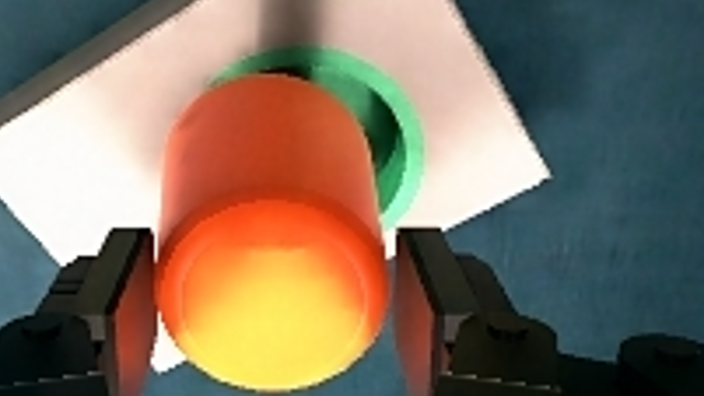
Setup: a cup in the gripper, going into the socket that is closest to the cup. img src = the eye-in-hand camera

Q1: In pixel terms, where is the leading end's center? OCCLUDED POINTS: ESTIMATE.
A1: (266, 172)
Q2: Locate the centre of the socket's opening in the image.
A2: (301, 162)
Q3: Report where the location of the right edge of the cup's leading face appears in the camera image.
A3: (371, 173)
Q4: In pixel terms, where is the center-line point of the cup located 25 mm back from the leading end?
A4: (265, 225)
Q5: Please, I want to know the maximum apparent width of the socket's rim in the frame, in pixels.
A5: 208
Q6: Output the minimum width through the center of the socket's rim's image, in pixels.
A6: 183
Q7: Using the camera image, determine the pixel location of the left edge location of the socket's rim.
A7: (197, 160)
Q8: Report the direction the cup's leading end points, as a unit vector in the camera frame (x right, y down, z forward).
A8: [0.03, -0.43, 0.90]
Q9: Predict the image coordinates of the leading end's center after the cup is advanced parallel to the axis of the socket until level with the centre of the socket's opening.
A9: (267, 162)
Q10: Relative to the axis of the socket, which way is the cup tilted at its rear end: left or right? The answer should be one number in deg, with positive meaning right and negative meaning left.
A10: +0.7
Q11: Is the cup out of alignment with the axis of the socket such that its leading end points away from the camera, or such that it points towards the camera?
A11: away
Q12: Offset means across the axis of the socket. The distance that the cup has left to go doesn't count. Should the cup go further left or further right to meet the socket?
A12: right
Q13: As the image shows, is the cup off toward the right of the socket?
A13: No
